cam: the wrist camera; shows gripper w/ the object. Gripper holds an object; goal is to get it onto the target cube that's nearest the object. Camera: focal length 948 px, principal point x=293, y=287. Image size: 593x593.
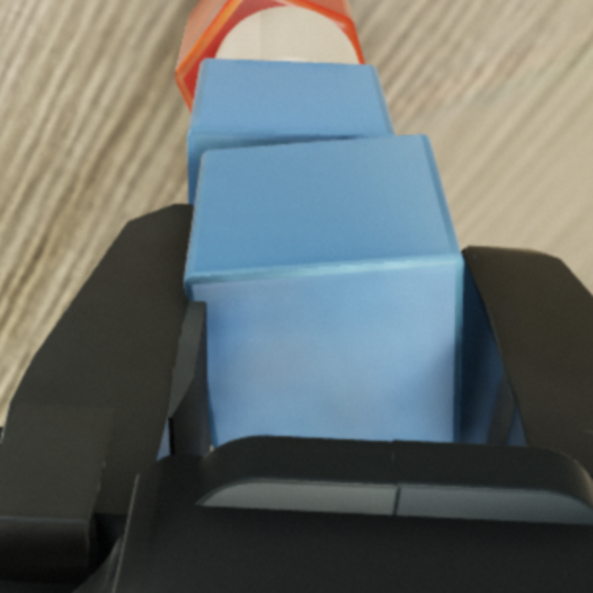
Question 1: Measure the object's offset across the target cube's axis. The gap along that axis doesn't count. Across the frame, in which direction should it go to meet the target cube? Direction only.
left
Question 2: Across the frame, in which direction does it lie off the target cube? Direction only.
right
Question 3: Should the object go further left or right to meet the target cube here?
left
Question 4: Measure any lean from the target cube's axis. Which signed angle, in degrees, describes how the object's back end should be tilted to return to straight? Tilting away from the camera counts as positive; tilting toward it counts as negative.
-4°
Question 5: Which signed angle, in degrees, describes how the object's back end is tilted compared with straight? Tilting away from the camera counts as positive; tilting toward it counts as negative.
+4°
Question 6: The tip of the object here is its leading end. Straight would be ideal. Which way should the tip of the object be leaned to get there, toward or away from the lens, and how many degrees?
Away from the lens, 4°
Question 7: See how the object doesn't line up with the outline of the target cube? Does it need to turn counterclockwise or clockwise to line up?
clockwise
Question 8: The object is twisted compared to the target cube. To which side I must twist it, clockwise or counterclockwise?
Clockwise
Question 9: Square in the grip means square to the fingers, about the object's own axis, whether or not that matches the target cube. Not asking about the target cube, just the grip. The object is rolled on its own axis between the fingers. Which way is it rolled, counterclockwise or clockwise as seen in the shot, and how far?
Counterclockwise, 7°
